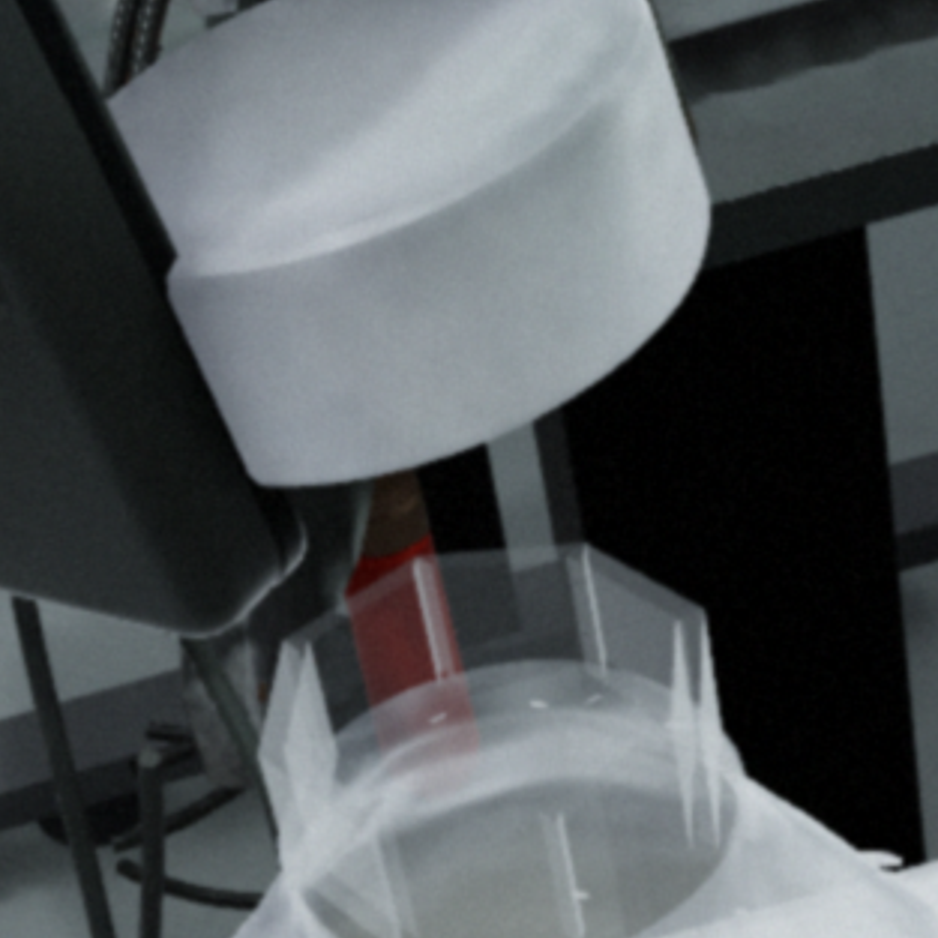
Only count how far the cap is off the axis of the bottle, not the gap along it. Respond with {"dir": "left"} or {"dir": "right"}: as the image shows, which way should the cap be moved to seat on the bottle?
{"dir": "left"}
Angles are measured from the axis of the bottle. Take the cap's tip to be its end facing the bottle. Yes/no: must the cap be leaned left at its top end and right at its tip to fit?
no
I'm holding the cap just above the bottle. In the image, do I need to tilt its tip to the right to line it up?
No
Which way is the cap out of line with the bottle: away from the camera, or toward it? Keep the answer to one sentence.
It is out of line away from the camera.
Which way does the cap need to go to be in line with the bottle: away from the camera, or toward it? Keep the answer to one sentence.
It needs to go toward the camera.
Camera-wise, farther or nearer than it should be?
Farther
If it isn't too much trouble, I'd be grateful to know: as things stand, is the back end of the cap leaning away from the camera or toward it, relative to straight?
Away
